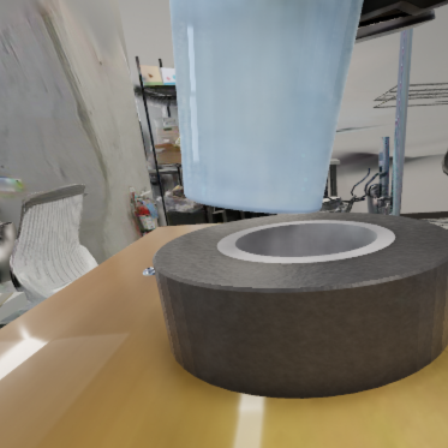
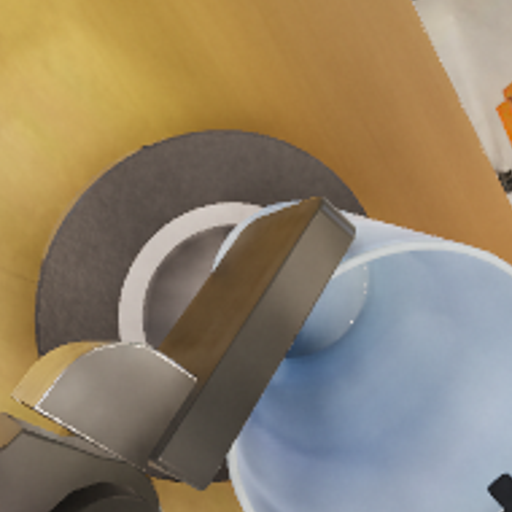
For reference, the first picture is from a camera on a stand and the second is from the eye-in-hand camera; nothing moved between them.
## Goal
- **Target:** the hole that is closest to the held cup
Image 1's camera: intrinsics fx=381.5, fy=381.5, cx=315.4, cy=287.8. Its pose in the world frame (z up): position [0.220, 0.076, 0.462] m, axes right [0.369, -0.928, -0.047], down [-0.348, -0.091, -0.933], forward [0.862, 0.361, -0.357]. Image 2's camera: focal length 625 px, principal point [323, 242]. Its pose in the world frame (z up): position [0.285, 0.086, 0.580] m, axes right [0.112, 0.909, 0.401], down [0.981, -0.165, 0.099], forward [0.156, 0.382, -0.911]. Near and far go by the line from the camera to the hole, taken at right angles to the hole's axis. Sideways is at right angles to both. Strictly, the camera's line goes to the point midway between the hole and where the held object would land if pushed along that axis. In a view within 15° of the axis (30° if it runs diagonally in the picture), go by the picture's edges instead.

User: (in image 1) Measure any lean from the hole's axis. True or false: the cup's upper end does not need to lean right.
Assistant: true
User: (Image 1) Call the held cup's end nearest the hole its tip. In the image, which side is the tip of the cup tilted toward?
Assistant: Left
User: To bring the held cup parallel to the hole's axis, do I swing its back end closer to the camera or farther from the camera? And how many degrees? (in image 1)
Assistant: 1.6 degrees closer
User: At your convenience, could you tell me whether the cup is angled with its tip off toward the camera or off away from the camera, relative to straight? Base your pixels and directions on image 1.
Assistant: Toward
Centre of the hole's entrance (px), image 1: [306, 237]
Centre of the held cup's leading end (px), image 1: [254, 203]
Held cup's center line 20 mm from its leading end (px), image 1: [259, 128]
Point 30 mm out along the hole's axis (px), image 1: [300, 128]
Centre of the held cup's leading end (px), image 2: [292, 281]
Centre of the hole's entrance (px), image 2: [231, 310]
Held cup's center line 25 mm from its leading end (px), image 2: [323, 317]
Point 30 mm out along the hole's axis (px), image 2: [271, 340]
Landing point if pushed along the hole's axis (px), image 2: [277, 275]
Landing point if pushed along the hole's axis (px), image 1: [258, 240]
